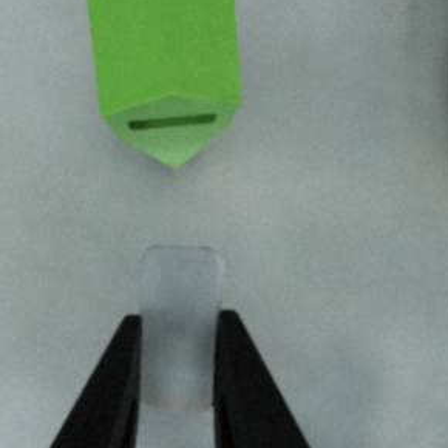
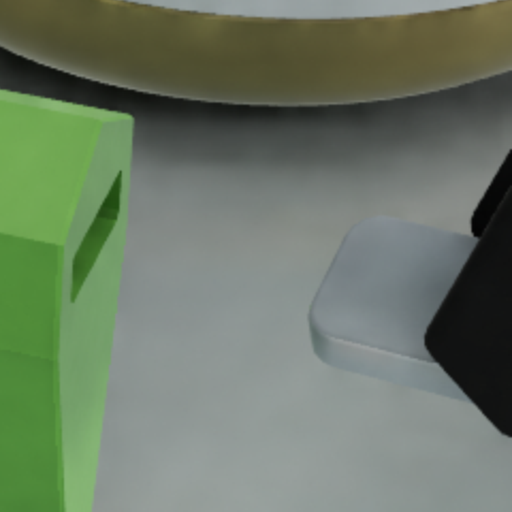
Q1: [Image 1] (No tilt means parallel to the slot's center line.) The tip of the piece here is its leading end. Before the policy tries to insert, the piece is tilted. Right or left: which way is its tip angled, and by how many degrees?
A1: Right, 8 degrees
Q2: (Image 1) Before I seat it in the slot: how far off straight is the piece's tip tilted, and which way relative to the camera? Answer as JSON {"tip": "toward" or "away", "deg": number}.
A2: {"tip": "away", "deg": 3}
